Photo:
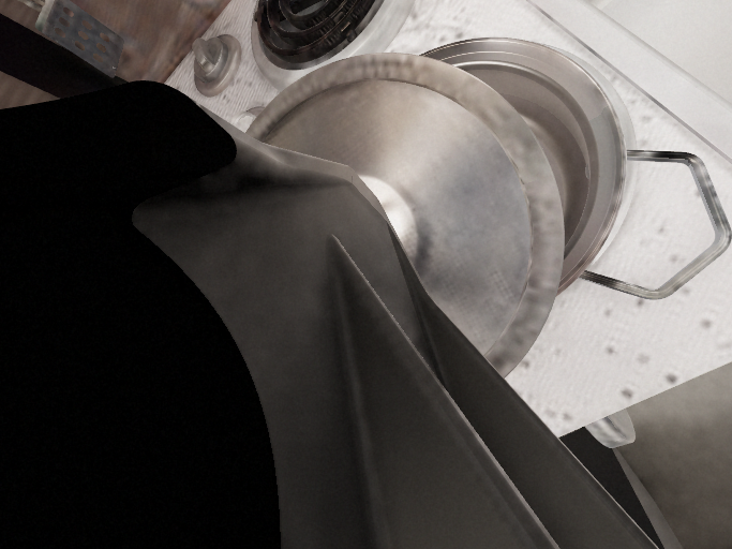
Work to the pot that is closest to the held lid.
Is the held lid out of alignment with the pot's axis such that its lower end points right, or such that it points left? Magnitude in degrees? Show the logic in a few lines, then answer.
Lower end at (359, 243)
10 mm back along its center line: (343, 244)
If it were straight, that would be at (337, 235)
The difference has a component of 4.8 px right
At about 3.65 px/mm, that's 4.8 / 3.65 = 1.3 mm
Its rear end leans asin(1.3 / 10) = 7° that way, so its lower end points left
So: 7° left

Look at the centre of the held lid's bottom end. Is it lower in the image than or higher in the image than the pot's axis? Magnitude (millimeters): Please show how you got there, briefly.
Lower end at (359, 243), pot at (440, 177)
Gap along the axis ≈ 29.0 mm
Pushed straight in, it lands at (401, 258)
Its miss has a component of 76.0 px down in the image
Scale that way ≈ 2.84 px/mm
Offset = 76.0 / 2.84 = 26.8 mm
So: 26.8 mm lower

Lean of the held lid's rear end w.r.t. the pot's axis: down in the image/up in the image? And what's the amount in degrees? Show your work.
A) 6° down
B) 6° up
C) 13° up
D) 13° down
Lower end at (359, 243)
10 mm back along its center line: (343, 244)
If it were straight, that would be at (337, 235)
The difference has a component of 9.1 px down in the image
At about 4.22 px/mm, that's 9.1 / 4.22 = 2.2 mm
Its rear end leans asin(2.2 / 10) = 13° that way, so its lower end points up in the image
So: D
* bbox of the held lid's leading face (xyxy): [216, 54, 563, 421]
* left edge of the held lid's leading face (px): (217, 257)
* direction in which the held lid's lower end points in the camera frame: [0.31, -0.05, 0.95]
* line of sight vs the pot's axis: 27°
